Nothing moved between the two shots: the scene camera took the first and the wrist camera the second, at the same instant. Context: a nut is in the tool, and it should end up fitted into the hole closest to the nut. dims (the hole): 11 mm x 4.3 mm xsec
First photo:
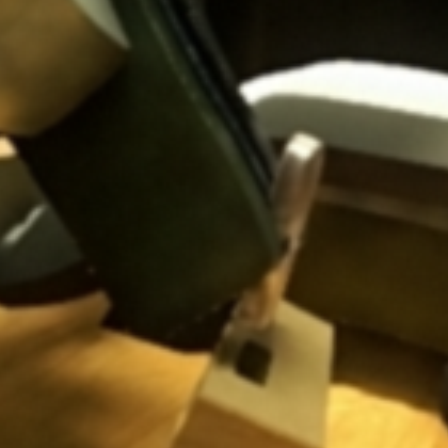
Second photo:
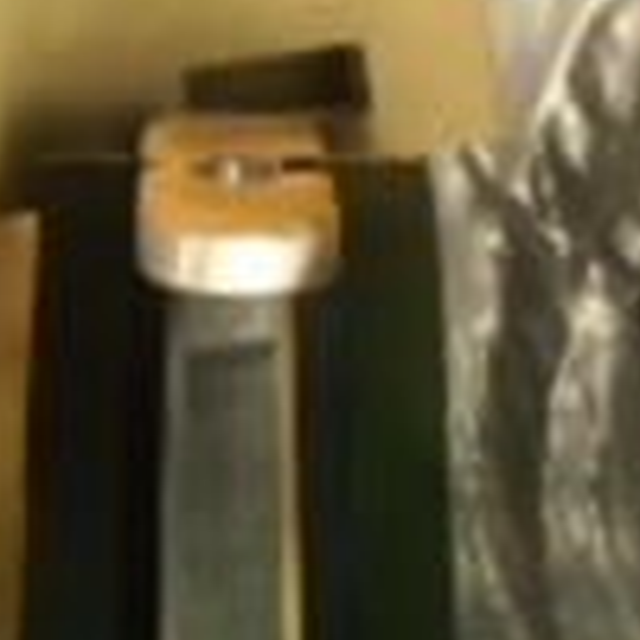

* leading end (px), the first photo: [255, 322]
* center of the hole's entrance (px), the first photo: [254, 361]
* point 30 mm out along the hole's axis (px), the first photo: [371, 150]
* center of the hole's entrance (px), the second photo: [277, 91]
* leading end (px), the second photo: [228, 139]
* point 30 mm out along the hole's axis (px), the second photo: [310, 114]
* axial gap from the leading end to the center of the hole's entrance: 0.35 cm
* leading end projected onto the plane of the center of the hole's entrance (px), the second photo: [226, 135]
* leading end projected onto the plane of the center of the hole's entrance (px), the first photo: [243, 344]
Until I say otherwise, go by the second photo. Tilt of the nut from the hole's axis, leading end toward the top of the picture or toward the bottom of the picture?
up
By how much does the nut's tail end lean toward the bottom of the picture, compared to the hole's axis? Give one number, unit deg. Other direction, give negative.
10.8
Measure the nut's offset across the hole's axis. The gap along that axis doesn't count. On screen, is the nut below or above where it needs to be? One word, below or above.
below
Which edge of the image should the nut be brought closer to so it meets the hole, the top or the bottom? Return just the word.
top
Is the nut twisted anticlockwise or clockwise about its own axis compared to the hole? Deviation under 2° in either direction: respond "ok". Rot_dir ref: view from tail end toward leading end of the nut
clockwise
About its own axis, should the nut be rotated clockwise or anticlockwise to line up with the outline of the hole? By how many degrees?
9.9° anticlockwise
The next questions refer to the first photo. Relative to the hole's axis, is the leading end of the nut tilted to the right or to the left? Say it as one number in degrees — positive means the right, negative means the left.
10.8
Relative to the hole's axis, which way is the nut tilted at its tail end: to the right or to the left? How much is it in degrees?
10.8° left
